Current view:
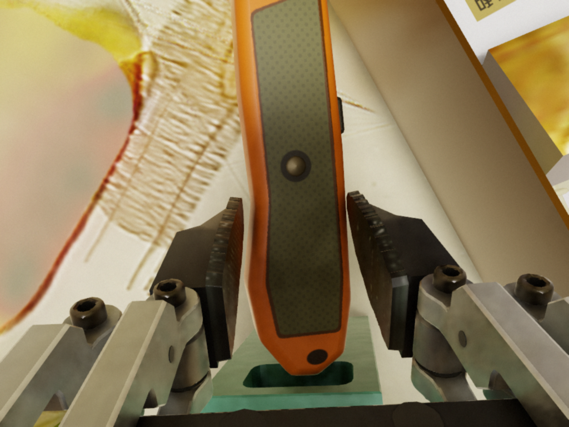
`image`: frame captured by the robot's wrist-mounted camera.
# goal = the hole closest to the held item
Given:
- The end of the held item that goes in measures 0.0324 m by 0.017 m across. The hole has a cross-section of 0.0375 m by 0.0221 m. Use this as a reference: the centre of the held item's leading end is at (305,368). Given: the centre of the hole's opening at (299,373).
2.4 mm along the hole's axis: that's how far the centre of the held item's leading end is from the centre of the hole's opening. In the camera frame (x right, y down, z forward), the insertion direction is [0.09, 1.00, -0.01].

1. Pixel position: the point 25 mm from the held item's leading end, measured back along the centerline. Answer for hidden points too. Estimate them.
(299,298)
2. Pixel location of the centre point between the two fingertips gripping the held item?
(294,209)
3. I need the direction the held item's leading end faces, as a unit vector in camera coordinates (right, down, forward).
[0.08, 0.99, 0.15]
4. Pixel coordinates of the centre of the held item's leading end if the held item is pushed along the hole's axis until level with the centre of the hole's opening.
(306,374)
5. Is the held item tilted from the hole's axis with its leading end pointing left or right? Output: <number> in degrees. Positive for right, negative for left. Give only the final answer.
0
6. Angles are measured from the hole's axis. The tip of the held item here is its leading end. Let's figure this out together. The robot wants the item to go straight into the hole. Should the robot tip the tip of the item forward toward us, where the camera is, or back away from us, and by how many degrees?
Forward toward us, 9 degrees.
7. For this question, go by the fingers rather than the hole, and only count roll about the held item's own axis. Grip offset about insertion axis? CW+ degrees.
-12°
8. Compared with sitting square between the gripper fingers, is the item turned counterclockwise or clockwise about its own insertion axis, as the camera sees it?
Counterclockwise
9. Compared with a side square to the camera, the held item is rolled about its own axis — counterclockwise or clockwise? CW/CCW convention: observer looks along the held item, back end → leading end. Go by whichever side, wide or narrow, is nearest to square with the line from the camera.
Counterclockwise
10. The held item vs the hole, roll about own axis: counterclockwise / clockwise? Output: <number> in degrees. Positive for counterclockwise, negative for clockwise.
+21
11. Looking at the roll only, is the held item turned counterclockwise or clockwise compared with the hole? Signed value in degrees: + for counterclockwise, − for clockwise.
+21
